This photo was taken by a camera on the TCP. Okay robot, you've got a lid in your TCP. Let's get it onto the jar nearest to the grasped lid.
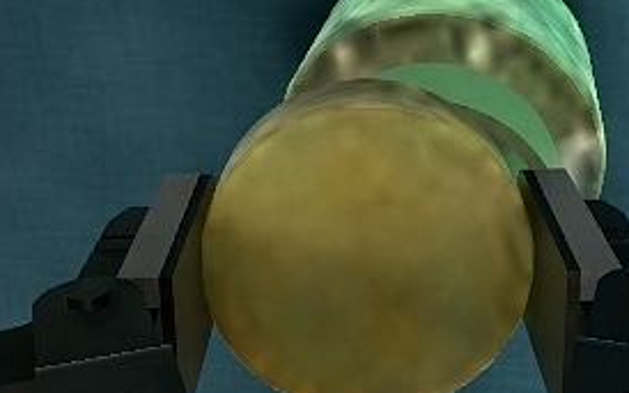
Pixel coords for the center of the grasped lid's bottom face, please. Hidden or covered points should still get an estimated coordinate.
[366, 227]
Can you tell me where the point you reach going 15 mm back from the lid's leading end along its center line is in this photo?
[367, 267]
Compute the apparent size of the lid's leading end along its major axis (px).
307 px
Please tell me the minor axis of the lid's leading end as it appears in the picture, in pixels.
286 px
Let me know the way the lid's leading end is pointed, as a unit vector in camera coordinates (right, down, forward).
[-0.02, -0.24, 0.97]
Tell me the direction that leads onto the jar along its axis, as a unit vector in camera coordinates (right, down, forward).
[0.14, -0.44, 0.89]
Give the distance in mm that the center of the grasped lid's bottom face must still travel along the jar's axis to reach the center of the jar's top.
9.0 mm
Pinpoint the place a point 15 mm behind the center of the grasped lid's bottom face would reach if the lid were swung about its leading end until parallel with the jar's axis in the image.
[350, 287]
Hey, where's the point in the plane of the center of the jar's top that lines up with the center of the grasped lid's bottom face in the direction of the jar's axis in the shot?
[375, 195]
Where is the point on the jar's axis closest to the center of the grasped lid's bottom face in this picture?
[422, 248]
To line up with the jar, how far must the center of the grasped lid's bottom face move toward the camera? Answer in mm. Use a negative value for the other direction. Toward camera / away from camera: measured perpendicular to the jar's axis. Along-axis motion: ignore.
-1.5
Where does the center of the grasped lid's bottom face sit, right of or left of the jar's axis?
left
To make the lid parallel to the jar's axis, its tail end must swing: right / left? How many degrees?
left, 7 degrees
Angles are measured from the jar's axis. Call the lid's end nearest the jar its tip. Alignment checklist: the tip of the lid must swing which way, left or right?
right
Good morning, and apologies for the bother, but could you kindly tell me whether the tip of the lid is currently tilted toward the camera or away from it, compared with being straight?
Away
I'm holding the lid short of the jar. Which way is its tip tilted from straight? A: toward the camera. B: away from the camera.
B
